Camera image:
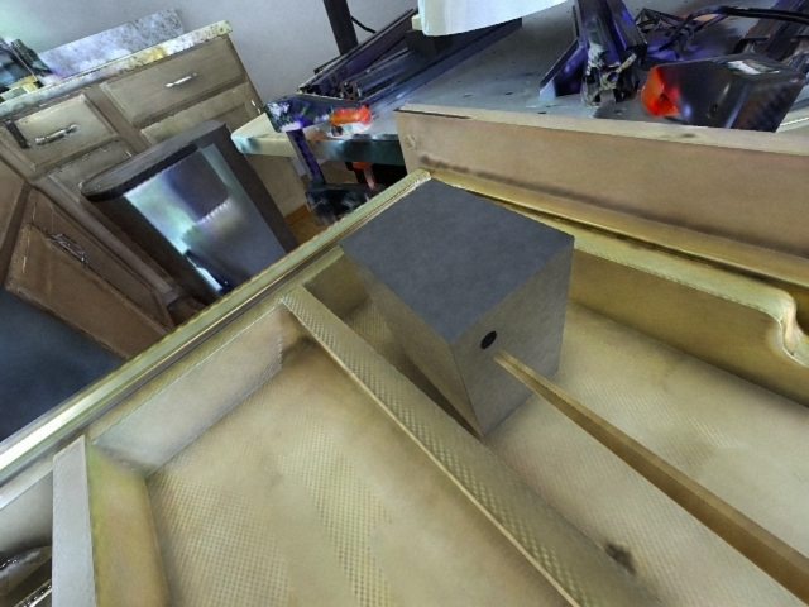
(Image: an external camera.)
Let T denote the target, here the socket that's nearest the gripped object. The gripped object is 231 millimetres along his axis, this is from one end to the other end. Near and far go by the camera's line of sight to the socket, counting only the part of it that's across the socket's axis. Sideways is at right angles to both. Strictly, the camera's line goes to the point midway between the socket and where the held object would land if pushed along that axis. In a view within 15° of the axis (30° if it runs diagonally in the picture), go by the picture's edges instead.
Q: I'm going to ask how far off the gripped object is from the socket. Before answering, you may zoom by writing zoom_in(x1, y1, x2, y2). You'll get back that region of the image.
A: zoom_in(440, 310, 590, 460)
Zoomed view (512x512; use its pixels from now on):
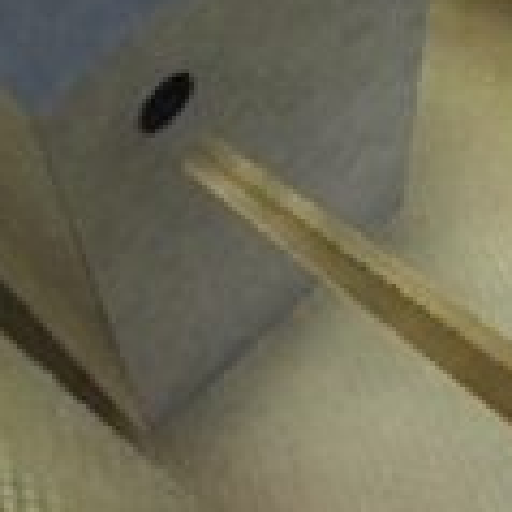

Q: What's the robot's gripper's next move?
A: Tilt the gripped object's back end 3° toward the bottom of the picture and 2° toward the viewer, pivoting on its leading end. Move the gripped object 1 mm toward the top of the picture and 1 mm away from the viewer. Then slide it straight in.
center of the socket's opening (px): [166, 103]
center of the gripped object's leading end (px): [195, 150]
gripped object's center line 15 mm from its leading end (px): [392, 295]
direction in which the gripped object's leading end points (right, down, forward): [-0.61, -0.48, 0.62]
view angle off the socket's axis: 64°
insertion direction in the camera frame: [-0.56, -0.51, 0.65]
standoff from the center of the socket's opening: 4 mm
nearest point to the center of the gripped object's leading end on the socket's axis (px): [211, 139]
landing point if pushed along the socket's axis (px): [150, 113]
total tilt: 4°
